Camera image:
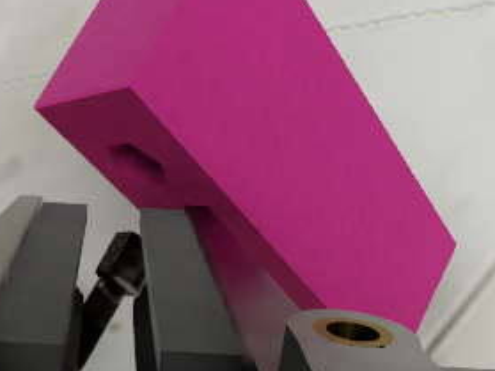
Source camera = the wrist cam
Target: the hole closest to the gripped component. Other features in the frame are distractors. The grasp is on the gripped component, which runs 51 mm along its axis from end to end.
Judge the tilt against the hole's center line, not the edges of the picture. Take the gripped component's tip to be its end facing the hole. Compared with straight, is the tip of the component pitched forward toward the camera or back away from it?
The tip is pitched back away from the camera.
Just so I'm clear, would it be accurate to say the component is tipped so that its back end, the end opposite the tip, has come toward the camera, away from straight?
Yes
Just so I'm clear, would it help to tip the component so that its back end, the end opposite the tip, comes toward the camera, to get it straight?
No
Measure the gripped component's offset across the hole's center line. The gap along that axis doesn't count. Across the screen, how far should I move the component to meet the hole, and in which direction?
7 mm to the left
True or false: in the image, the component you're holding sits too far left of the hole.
False
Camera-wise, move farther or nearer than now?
Nearer
